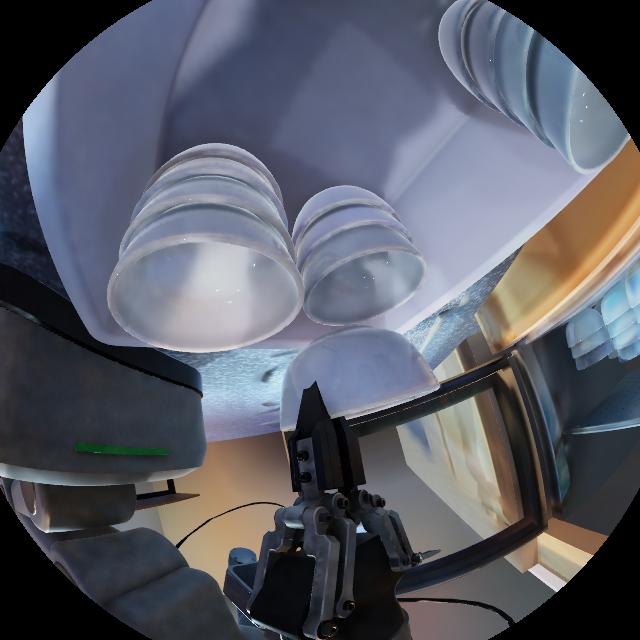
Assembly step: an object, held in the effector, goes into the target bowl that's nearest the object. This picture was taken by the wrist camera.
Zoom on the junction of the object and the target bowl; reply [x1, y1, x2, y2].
[160, 150, 510, 500]
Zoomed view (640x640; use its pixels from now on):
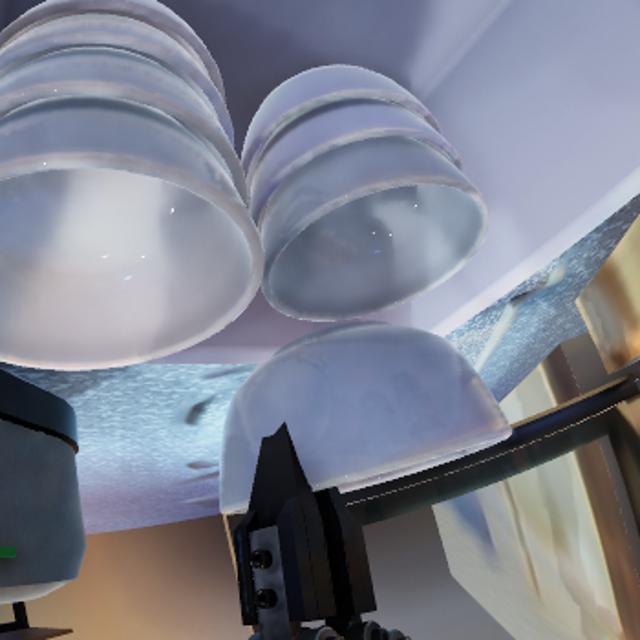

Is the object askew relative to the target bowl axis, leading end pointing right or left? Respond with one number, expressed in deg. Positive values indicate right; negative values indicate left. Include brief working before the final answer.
Leading end at (333, 351)
50 mm back along its center line: (366, 470)
If it were straight, that would be at (367, 469)
The difference has a component of 2.1 px left
At about 2.63 px/mm, that's 2.1 / 2.63 = 0.8 mm
Its tail end leans asin(0.8 / 50) = 1° that way, so its leading end points right
Final answer: 1

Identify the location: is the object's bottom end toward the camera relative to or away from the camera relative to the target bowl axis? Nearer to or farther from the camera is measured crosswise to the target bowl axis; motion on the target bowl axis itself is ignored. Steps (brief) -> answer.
Leading end at (333, 351), target bowl at (381, 263)
Gap along the axis ≈ 38.3 mm
Pushed straight in, it lands at (310, 273)
Its miss has a component of 12.7 px toward the camera
Scale that way ≈ 1.08 px/mm
Offset = 12.7 / 1.08 = 11.8 mm
Final answer: toward

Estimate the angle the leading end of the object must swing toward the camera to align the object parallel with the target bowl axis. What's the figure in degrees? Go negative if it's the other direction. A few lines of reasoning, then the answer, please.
If it were straight, the object would be seen about 70° from end-on
It's seen about 71° from end-on
Its tail end leans 71 - 70 = 1° away from the camera, so its leading end points toward the camera
Final answer: -1

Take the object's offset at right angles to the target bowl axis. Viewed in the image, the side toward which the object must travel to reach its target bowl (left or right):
Right

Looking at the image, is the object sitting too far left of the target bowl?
Yes
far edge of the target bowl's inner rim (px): (389, 307)
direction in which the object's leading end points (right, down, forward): [-0.22, -0.88, 0.42]
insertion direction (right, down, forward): [-0.23, -0.87, 0.44]
